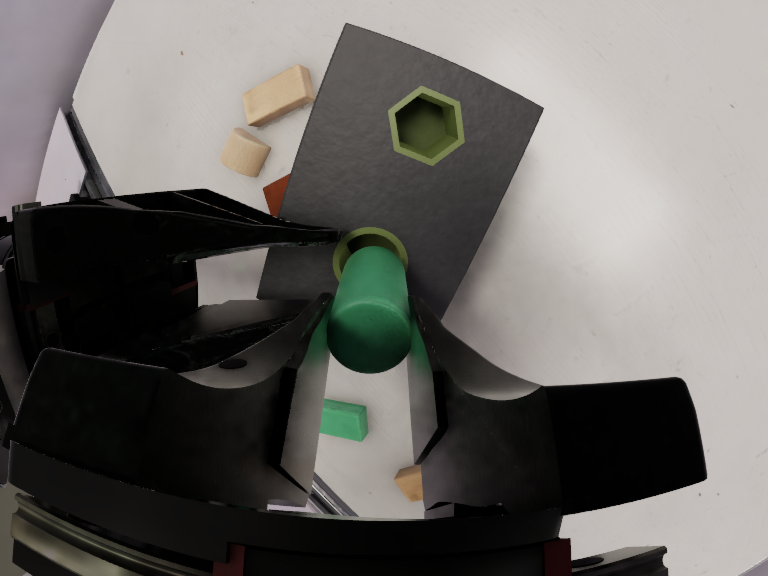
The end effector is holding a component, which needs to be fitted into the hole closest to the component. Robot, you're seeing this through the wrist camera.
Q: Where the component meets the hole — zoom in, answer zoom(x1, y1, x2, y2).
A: zoom(290, 180, 520, 410)
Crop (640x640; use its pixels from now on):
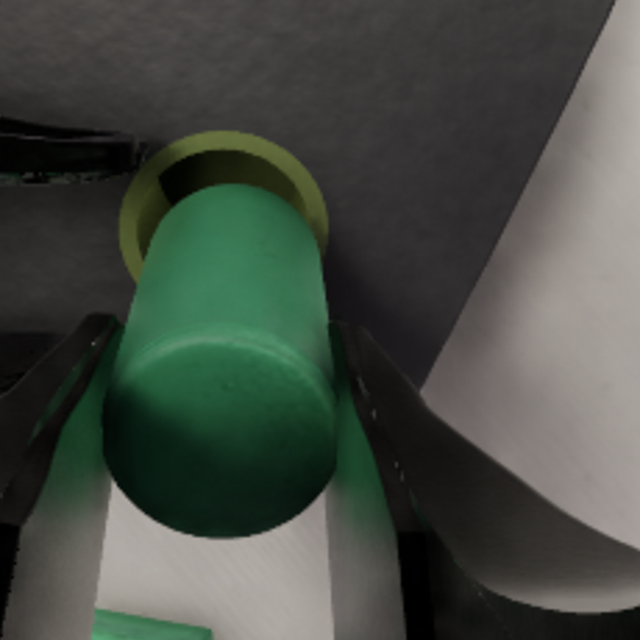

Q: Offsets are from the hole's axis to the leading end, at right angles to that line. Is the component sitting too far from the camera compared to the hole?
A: Yes

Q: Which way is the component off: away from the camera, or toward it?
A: away

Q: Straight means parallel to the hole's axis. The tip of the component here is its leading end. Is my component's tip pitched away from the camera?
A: Yes.

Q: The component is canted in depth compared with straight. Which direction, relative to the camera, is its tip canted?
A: Away from the camera
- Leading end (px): (233, 264)
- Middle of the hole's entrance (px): (223, 232)
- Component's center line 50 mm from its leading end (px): (223, 397)
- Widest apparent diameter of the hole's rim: 173 px
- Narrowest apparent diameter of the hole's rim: 161 px
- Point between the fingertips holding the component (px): (229, 309)
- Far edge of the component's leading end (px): (227, 343)
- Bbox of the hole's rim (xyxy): [136, 149, 309, 310]
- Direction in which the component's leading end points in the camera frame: [0.00, -0.38, 0.92]
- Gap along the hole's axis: 5 mm
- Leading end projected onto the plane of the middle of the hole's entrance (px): (234, 252)
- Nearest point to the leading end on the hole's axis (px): (222, 244)
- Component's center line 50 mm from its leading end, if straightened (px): (223, 421)
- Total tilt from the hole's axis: 4°
